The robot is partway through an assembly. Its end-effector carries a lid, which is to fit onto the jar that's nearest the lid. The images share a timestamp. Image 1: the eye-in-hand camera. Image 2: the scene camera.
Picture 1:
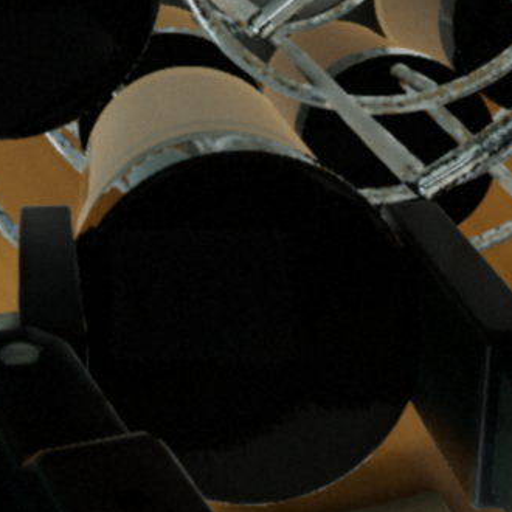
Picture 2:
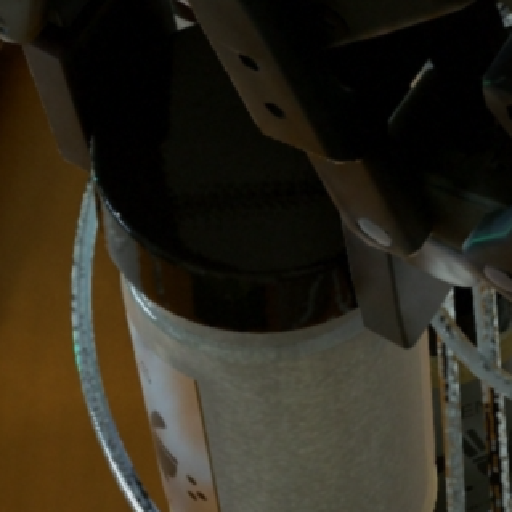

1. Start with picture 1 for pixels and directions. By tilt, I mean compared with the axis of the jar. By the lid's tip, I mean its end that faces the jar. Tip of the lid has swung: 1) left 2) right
1

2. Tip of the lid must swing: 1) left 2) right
2

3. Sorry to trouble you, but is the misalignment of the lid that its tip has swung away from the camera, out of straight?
Yes

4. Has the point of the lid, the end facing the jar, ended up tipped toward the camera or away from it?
Away from it
